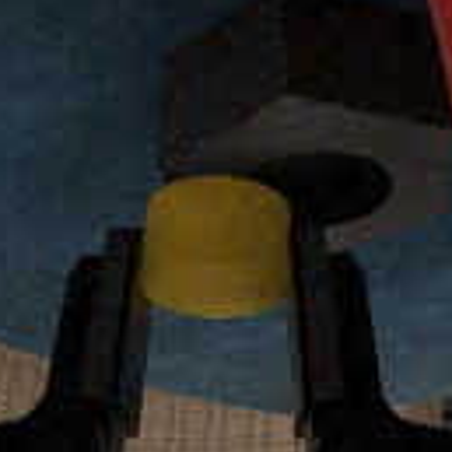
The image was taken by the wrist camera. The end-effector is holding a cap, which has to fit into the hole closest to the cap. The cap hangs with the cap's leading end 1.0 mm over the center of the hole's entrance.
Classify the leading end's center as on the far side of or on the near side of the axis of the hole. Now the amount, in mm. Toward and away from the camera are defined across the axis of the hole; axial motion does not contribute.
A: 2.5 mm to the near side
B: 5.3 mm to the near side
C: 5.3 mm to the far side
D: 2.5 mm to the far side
C
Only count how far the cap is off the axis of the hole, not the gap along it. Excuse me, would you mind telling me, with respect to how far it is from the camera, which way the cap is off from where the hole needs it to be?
Too far from the camera
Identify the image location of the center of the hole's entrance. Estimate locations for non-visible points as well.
(315, 194)
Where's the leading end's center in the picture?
(218, 212)
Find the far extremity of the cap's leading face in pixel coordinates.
(223, 243)
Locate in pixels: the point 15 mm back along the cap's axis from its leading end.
(216, 278)
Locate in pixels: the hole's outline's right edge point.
(391, 191)
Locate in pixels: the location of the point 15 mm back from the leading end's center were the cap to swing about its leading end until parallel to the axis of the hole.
(215, 279)
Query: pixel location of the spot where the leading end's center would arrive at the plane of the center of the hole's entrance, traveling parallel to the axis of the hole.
(218, 207)
